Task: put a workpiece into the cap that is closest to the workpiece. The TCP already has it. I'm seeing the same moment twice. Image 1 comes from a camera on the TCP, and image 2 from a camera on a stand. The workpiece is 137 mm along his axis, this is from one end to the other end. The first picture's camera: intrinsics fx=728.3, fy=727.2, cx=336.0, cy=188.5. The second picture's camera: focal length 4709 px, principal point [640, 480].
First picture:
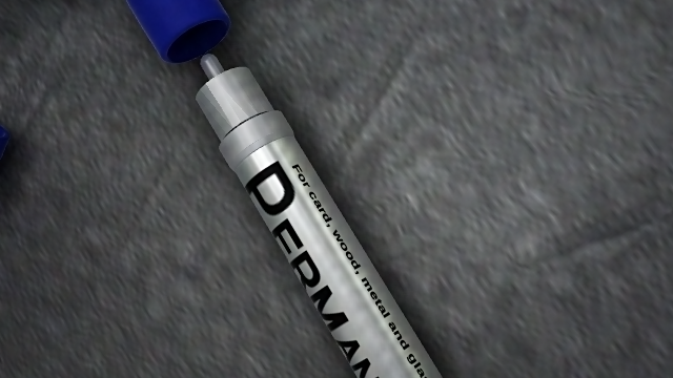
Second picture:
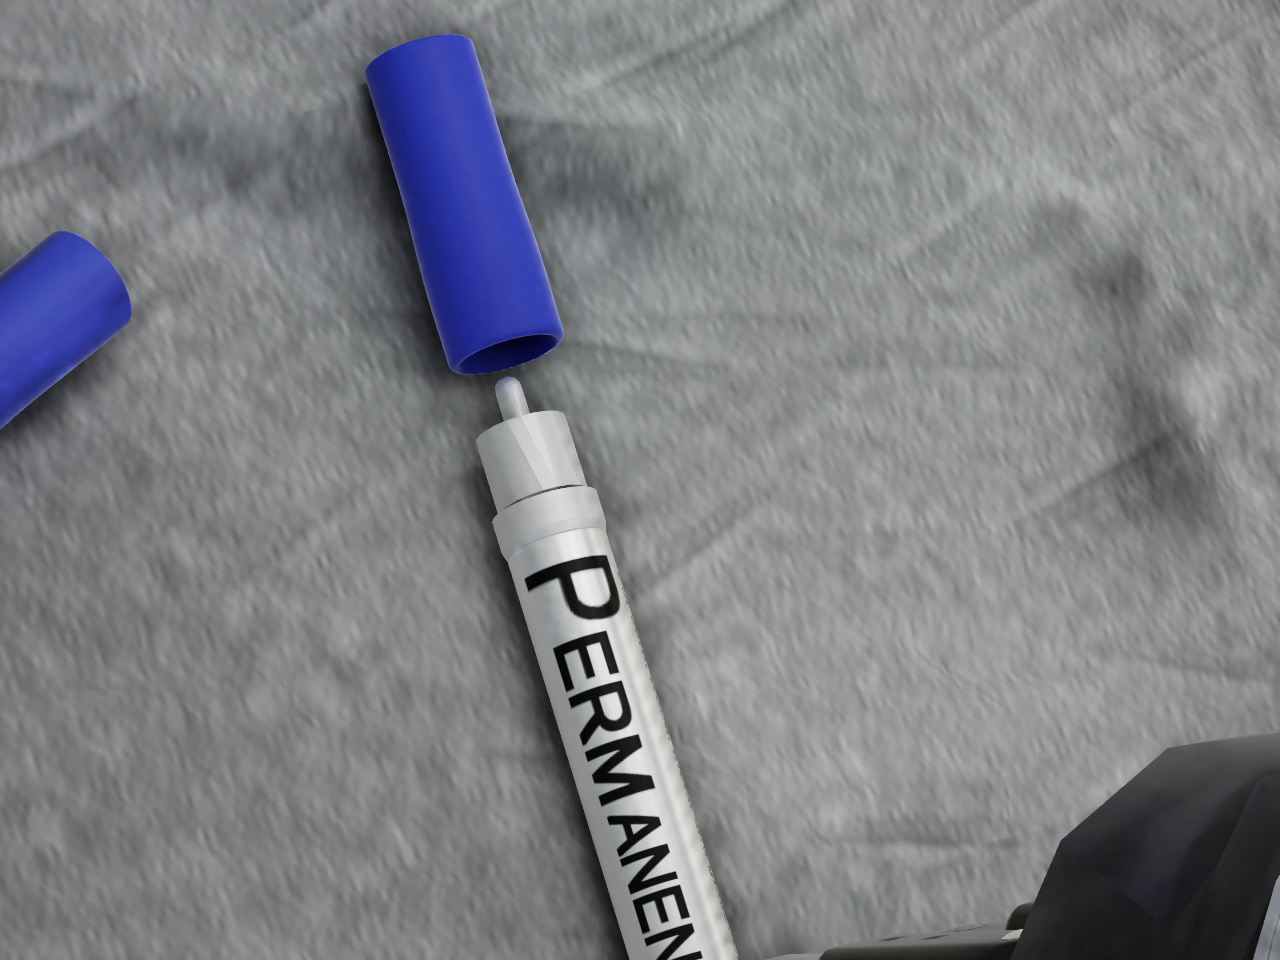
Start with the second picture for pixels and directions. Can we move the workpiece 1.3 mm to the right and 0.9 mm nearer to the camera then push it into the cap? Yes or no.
Yes. It's already straight, so go ahead.
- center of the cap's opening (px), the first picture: [197, 41]
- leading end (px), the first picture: [205, 55]
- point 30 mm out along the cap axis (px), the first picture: [271, 160]
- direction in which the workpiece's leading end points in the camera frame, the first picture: [-0.52, -0.84, 0.16]
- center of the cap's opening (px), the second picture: [507, 354]
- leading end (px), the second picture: [504, 377]
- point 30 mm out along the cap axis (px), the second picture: [568, 556]
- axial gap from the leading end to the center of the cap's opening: 2.8 mm
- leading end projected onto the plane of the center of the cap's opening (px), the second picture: [499, 358]
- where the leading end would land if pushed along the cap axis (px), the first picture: [198, 44]
